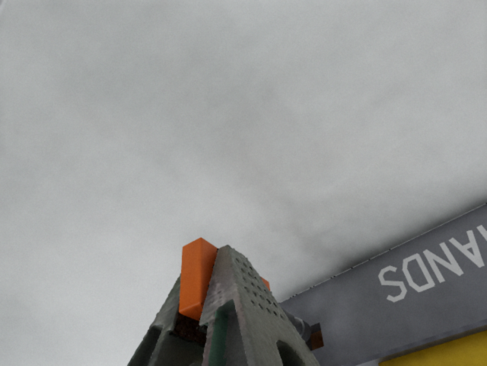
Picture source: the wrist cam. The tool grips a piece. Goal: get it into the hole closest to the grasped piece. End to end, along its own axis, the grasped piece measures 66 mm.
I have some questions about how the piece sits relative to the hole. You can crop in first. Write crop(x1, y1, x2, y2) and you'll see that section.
crop(260, 266, 360, 366)
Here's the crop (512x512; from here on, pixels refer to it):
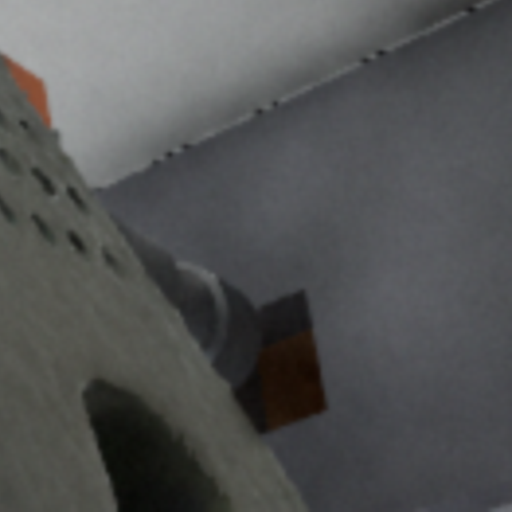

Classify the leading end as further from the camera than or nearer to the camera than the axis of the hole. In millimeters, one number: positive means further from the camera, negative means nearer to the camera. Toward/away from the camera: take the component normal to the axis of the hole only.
-0.4

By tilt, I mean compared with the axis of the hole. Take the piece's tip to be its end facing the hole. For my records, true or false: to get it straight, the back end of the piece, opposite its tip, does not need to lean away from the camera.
False

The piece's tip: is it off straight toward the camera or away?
Away, by 13°.
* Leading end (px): (217, 339)
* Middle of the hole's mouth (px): (267, 366)
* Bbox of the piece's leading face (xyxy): [170, 284, 265, 396]
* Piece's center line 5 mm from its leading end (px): (187, 323)
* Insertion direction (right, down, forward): [0.70, 0.56, 0.44]
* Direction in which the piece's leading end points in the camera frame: [0.57, 0.54, 0.62]
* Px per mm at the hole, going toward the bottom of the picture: 13.4
